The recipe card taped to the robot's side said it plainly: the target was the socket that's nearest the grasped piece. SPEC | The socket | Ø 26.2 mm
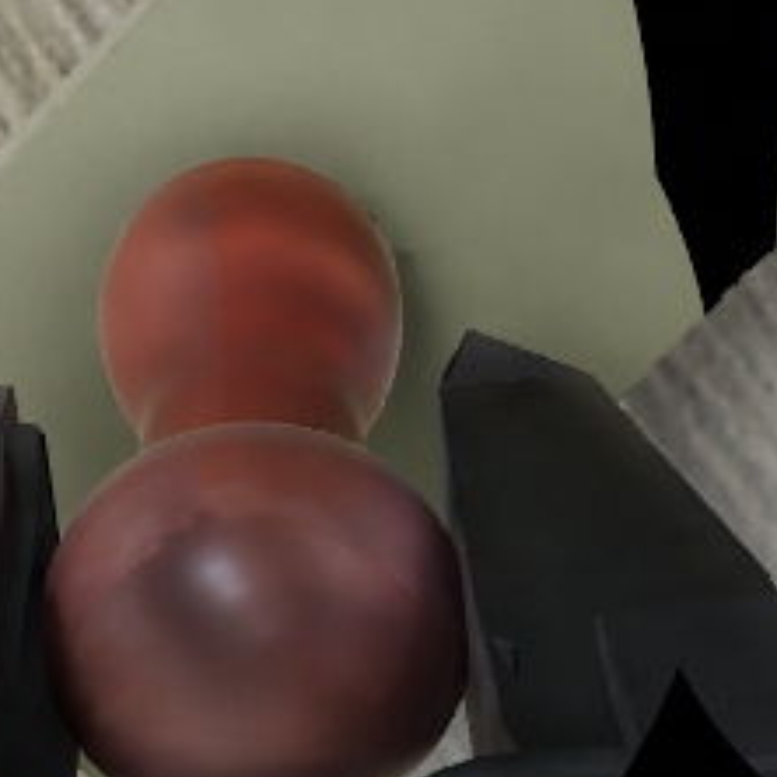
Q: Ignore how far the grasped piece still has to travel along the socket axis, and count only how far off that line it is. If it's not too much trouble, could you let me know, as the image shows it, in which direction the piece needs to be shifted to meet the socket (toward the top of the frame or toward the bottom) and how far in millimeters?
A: Toward the bottom of the frame, 4 mm

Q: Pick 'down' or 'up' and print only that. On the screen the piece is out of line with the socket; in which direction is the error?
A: up

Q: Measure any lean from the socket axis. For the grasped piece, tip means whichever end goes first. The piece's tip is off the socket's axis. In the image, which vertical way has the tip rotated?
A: Up
